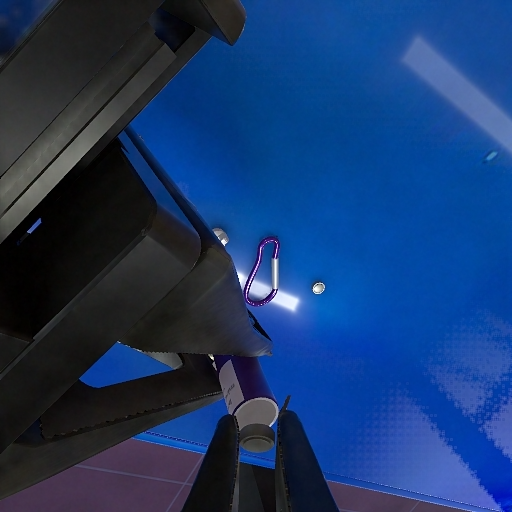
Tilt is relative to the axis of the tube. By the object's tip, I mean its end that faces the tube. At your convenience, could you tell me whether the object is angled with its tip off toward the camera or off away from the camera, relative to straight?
Toward
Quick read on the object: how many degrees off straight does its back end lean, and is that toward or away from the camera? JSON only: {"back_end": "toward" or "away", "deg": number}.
{"back_end": "away", "deg": 10.1}
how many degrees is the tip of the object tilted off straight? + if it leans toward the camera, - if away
+10.1°
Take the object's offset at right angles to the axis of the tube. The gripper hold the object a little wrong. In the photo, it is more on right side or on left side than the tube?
Left side
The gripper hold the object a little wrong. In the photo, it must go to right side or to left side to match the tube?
Right side
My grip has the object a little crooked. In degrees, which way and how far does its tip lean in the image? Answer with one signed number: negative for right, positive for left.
-17.9°
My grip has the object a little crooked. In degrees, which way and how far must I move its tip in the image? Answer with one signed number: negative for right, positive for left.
17.9°
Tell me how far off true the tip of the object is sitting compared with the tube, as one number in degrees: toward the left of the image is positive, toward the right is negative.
-17.9°
